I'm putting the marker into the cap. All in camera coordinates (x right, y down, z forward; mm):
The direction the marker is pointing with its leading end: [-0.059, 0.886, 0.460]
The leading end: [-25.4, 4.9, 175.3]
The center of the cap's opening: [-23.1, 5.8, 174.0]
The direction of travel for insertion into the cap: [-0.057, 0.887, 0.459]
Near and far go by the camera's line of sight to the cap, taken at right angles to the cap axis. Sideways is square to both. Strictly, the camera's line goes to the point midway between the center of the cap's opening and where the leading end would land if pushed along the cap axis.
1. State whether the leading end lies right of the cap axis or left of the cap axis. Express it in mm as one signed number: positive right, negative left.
-2.1
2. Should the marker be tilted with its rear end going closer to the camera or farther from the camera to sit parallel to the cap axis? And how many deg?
0°
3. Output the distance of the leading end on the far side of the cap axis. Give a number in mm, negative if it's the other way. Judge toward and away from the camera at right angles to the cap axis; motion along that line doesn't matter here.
+1.9
